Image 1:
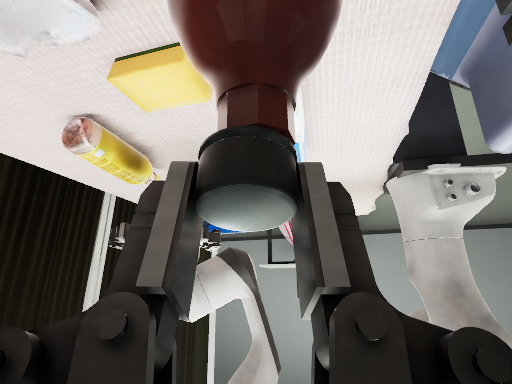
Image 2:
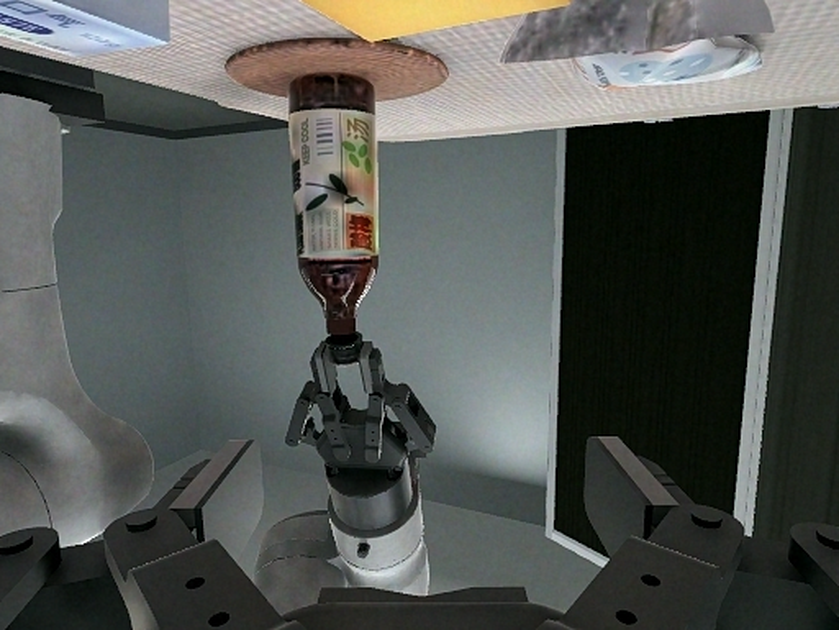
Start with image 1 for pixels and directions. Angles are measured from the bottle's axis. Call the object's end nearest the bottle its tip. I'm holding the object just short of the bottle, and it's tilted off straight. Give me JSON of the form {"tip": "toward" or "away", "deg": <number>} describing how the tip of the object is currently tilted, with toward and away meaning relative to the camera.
{"tip": "away", "deg": 13}
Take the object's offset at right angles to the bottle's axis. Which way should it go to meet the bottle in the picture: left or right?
Right
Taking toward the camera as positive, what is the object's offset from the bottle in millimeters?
-1.7 mm
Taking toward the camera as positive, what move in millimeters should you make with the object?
1.7 mm
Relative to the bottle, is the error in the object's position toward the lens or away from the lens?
Away from the lens
